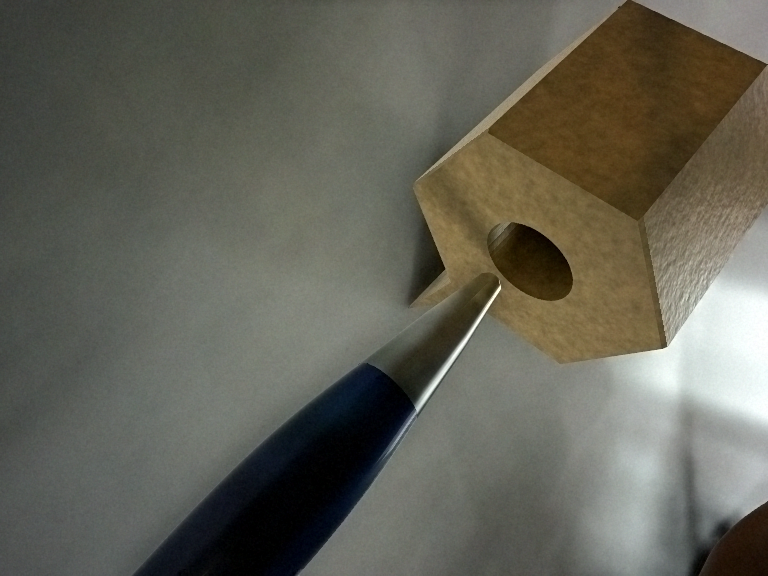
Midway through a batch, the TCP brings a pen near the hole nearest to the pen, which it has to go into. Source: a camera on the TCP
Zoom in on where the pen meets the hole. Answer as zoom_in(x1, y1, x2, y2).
zoom_in(320, 190, 630, 500)
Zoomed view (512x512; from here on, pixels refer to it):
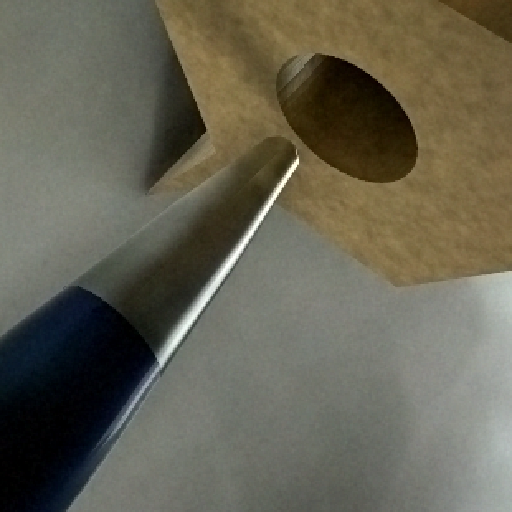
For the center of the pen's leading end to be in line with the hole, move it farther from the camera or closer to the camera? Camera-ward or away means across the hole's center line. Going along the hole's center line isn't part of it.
closer
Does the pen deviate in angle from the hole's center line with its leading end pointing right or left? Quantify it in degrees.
1° right
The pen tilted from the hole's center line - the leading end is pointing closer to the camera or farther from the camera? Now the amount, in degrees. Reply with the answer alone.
1° closer
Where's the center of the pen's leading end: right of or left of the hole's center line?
left
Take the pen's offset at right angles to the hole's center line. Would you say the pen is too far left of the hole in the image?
Yes
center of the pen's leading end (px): (286, 148)
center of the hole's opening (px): (344, 119)
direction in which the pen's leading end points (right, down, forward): [0.67, -0.62, 0.41]
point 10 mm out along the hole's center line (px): (258, 215)
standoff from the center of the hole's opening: 2 mm
